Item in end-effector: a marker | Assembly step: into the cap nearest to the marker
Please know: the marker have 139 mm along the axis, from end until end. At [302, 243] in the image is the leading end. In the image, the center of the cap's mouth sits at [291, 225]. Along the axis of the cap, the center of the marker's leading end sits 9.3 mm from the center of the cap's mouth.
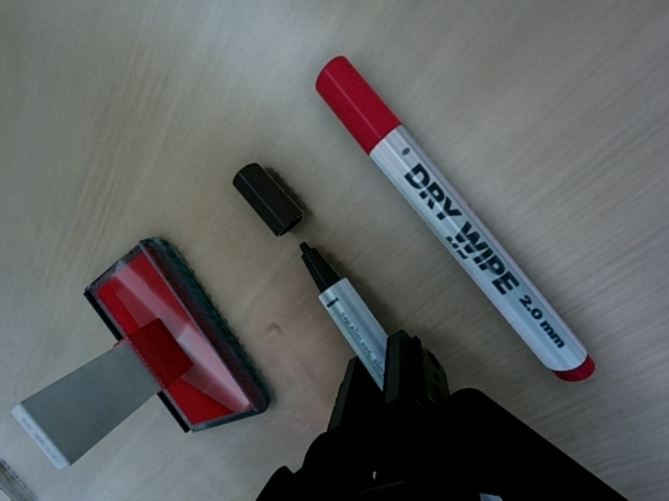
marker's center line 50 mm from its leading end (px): [364, 334]
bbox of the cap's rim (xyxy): [279, 215, 302, 236]
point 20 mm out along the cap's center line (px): [319, 258]
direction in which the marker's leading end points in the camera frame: [-0.57, -0.80, 0.18]
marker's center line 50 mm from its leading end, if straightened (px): [371, 322]
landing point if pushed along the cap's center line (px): [289, 228]
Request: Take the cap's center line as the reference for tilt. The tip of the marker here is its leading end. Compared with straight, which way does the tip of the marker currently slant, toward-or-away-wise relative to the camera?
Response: Away from the camera
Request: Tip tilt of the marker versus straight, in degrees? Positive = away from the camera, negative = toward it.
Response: +11°
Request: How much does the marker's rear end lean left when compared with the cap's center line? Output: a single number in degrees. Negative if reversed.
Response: 6
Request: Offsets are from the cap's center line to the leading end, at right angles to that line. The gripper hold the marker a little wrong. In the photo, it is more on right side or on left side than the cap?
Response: Left side
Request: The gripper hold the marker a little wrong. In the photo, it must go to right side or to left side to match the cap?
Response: Right side
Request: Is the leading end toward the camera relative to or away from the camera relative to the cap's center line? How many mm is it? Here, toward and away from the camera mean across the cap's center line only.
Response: Can't tell exactly from this view: probably between 1.0 mm away and 14.0 mm away. A closer look or another angle would help.
